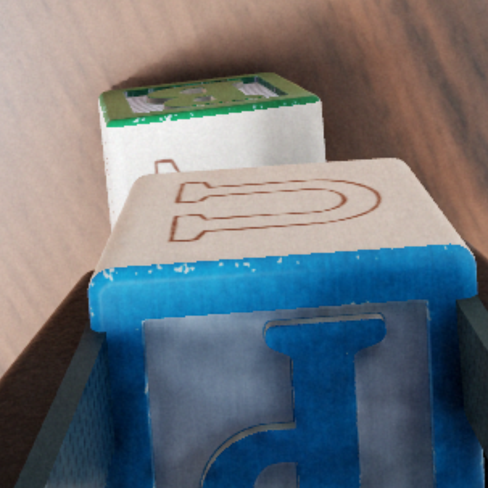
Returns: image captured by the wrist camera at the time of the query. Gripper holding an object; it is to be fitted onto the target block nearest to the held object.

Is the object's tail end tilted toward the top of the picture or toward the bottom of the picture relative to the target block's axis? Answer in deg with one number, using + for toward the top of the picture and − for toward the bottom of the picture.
-1
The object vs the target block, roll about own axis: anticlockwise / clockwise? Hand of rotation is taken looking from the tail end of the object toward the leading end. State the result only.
clockwise
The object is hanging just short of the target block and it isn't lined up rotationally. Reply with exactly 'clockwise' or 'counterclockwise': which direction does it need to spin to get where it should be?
counterclockwise
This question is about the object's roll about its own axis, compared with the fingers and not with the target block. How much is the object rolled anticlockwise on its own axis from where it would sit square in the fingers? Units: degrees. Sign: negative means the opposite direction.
-1
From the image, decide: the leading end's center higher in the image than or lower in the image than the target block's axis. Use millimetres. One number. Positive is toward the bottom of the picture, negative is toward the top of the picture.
1.8
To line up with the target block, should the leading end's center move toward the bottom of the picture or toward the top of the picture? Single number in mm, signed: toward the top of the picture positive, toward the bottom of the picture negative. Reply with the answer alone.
1.8
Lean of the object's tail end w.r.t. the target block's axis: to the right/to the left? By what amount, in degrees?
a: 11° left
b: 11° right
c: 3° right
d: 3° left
a
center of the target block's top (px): (227, 216)
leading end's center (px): (277, 297)
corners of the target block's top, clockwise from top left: (106, 121), (322, 94), (339, 303), (129, 341)
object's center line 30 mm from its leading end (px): (293, 443)
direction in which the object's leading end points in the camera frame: [-0.05, -0.10, 0.99]
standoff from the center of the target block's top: 27.6 mm
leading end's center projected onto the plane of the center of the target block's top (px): (233, 228)
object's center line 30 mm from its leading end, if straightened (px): (363, 430)
